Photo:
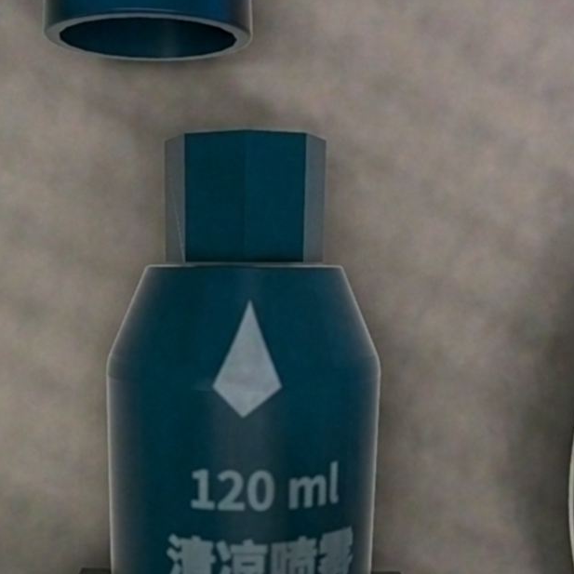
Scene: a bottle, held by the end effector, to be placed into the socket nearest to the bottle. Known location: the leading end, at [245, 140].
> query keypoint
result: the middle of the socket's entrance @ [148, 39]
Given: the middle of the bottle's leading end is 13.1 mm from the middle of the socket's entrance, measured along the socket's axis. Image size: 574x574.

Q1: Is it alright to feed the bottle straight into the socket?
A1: No. Move the bottle 14.0 mm left and 1.4 mm closer to the camera. Then slide it straight in.

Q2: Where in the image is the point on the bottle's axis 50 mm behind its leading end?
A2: [241, 472]

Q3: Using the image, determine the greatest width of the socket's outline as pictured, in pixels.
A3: 175 px

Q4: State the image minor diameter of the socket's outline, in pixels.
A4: 40 px

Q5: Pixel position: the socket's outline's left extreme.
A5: [59, 38]

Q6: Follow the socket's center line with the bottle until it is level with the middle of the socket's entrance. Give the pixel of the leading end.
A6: [247, 43]
